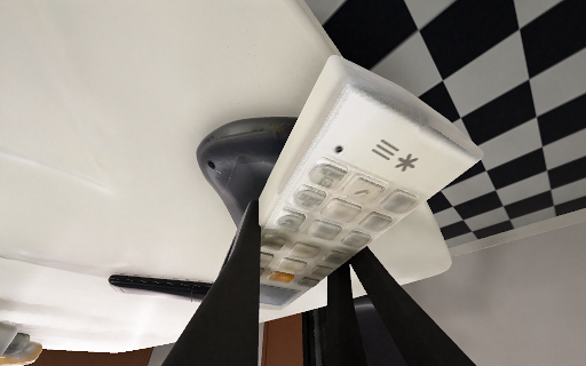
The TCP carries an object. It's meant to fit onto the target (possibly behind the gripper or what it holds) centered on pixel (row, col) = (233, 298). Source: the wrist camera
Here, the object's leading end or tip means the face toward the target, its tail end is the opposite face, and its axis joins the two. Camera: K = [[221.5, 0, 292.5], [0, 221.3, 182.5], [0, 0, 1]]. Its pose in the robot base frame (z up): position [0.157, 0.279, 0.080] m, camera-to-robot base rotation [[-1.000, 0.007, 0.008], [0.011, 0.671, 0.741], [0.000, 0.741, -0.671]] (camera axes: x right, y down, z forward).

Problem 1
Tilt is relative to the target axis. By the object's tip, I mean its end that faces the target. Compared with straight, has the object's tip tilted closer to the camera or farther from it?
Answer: Farther from the camera.
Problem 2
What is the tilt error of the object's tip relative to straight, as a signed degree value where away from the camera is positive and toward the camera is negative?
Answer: +4°
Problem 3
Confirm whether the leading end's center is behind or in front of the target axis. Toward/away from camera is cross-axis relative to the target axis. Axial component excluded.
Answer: in front
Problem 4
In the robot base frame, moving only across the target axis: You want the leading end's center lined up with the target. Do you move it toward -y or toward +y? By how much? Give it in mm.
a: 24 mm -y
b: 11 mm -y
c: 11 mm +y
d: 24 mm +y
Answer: d
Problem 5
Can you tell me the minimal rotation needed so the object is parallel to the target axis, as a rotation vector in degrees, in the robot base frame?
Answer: [-4, 1, 0]
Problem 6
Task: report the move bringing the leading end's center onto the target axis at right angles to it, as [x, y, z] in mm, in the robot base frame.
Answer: [-0.7, 23.9, 0.0]
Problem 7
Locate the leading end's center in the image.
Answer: [297, 219]
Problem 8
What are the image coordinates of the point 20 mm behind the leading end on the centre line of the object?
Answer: [299, 257]
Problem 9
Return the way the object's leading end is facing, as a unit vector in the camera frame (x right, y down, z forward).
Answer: [-0.02, -0.69, 0.73]
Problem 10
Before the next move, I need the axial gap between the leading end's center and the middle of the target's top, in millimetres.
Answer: 6 mm
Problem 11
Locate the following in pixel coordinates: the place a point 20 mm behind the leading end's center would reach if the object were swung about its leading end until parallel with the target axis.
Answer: [298, 259]
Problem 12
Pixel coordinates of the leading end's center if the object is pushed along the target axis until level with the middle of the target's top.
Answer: [297, 209]
